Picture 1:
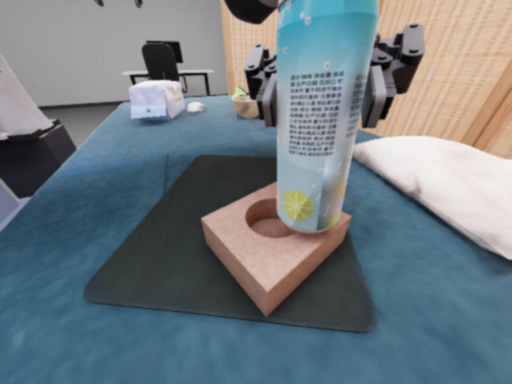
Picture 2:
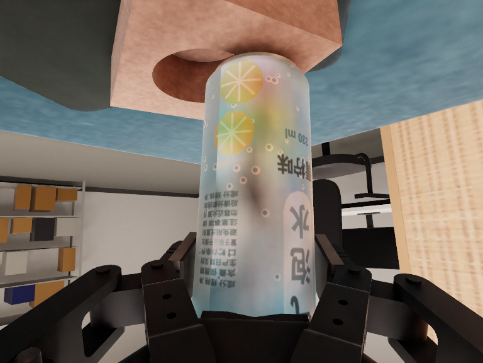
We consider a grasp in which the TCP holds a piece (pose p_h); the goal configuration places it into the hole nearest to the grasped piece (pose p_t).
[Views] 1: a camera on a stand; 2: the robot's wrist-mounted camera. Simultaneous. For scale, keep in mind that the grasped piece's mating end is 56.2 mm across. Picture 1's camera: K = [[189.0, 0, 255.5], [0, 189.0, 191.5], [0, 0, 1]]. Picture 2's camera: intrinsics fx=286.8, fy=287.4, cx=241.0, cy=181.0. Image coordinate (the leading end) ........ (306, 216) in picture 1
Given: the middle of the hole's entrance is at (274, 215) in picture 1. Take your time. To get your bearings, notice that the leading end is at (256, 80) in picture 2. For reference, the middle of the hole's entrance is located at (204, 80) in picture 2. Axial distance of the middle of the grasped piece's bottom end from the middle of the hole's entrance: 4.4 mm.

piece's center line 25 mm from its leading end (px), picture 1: (308, 193)
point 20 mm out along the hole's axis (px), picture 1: (275, 199)
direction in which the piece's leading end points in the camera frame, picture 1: [0.06, 0.87, 0.49]
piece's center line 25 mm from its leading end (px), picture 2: (255, 122)
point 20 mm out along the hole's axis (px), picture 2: (205, 113)
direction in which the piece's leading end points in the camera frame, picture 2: [0.03, -0.97, 0.23]
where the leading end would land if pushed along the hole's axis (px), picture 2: (256, 73)
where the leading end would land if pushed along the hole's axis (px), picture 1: (306, 219)
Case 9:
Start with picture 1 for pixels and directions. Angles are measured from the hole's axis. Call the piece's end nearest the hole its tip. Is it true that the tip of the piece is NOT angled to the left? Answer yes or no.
yes
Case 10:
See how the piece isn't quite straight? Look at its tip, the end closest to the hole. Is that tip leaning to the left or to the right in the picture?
Right
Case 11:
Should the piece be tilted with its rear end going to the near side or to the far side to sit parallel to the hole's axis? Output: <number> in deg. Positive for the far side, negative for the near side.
-4
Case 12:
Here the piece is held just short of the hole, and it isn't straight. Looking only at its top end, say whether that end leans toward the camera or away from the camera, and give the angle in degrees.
Away from the camera, 4°
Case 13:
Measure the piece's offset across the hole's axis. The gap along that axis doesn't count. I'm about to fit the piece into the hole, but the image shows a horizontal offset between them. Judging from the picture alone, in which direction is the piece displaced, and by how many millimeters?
Right, 29.9 mm.
